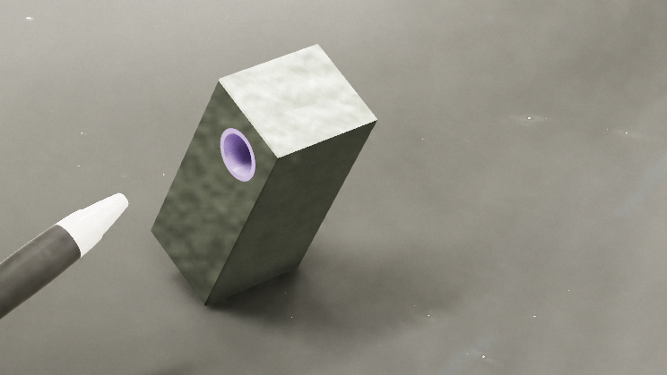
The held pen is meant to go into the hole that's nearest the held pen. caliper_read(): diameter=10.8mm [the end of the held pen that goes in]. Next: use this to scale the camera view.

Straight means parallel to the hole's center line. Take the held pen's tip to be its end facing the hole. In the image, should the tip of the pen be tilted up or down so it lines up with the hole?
down

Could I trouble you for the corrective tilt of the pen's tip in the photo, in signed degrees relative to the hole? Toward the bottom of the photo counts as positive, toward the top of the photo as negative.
+15°

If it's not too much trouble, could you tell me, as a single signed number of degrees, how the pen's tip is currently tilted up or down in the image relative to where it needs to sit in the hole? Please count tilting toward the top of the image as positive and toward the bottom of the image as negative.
+15°

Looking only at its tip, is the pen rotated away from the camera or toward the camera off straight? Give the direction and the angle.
Toward the camera, 9°

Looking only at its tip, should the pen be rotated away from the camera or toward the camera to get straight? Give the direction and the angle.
Away from the camera, 9°

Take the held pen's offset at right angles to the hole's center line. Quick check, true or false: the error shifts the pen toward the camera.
False

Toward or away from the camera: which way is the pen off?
Away from the camera
